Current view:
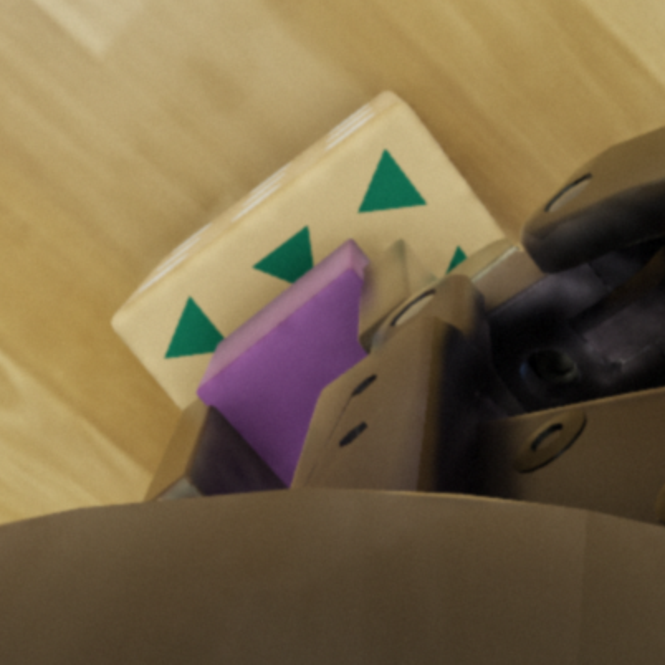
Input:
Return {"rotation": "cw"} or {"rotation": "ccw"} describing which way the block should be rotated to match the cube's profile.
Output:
{"rotation": "cw"}

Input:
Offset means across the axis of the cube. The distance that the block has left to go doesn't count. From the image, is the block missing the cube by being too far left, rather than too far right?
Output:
Yes
